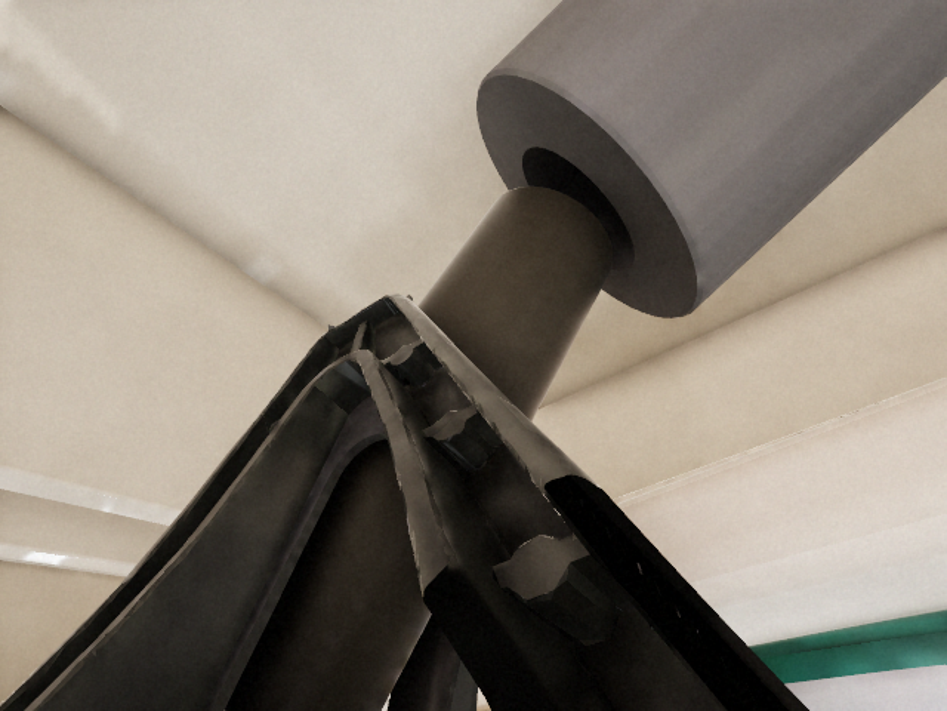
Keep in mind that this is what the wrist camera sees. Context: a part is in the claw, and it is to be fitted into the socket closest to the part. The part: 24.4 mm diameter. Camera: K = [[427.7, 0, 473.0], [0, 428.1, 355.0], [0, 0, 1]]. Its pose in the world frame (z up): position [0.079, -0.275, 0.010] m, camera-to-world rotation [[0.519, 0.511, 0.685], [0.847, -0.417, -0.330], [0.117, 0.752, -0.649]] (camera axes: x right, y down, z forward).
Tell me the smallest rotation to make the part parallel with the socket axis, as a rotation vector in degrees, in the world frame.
[28, 3, 7]
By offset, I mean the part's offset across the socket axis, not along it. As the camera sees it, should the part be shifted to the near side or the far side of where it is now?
the near side
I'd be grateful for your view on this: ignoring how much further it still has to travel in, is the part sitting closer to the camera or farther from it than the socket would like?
farther
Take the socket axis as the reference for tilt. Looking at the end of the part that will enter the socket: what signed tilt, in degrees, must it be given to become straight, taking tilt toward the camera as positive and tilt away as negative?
27°
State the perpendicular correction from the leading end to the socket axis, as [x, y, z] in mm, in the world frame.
[-2.2, 0.7, 1.7]
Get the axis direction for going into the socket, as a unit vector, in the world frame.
[0.00, 0.91, -0.41]
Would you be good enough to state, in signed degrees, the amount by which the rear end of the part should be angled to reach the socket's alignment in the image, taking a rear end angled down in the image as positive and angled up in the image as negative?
-11°
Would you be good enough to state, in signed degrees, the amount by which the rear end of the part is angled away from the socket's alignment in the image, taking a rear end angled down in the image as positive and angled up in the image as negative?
+11°
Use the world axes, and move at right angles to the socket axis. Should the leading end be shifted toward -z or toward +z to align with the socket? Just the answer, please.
+z
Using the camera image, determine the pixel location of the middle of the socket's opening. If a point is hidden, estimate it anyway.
x=575, y=213
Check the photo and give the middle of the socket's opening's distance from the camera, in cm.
8.1 cm
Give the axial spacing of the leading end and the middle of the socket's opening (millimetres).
6.2
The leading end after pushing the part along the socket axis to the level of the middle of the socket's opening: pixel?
x=573, y=219
